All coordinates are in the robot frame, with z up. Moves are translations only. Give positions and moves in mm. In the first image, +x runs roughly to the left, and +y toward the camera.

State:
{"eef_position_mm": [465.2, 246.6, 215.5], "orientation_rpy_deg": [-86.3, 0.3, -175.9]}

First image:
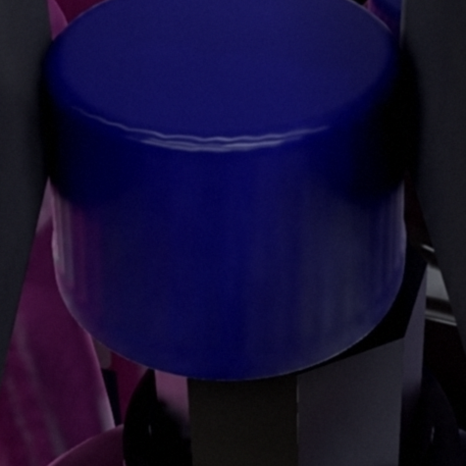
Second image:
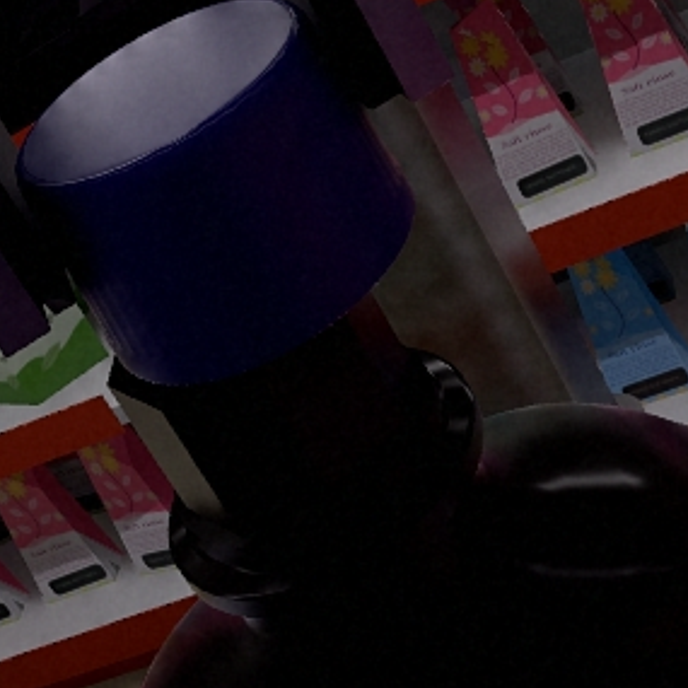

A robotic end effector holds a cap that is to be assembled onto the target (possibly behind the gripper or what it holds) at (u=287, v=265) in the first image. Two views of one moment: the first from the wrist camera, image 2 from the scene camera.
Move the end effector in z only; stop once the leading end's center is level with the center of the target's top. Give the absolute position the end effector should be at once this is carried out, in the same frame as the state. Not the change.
[465.2, 246.6, 213.6]
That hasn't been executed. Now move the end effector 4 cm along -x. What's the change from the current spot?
[-40.0, 0.0, 0.0]
